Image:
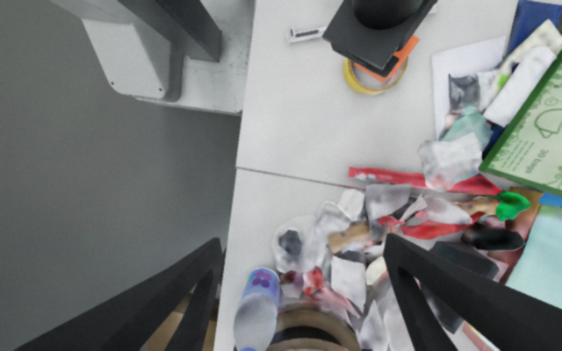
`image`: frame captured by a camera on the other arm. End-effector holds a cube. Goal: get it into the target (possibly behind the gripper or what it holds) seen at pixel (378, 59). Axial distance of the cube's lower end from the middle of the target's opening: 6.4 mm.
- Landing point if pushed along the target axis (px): (377, 60)

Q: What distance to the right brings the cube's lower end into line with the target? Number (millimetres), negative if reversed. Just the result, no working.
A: +1.3

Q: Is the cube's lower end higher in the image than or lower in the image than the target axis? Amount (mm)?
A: Lower, 0.9 mm
